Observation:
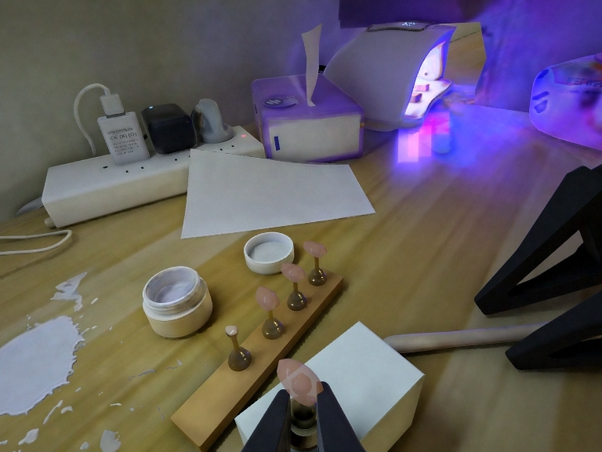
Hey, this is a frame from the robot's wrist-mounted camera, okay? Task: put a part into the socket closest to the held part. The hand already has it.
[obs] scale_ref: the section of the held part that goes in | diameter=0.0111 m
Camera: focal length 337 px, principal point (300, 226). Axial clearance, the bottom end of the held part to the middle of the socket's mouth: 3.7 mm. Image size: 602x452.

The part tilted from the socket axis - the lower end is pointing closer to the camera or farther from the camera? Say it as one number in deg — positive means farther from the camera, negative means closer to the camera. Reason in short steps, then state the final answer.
Lower end at (304, 416)
20 mm back along its center line: (302, 388)
If it were straight, that would be at (300, 382)
The difference has a component of 6.3 px closer to the camera
At about 3.46 px/mm, that's 6.3 / 3.46 = 1.8 mm
Its rear end leans asin(1.8 / 20) = 5° that way, so its lower end points farther from the camera
So: 5

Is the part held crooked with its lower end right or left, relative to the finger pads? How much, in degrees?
Right, 1 deg
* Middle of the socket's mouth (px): (304, 421)
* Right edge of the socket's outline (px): (328, 418)
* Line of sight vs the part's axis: 20 deg
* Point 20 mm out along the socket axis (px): (300, 388)
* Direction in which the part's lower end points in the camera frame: [0.04, 0.76, 0.65]
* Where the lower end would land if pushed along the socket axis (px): (305, 422)
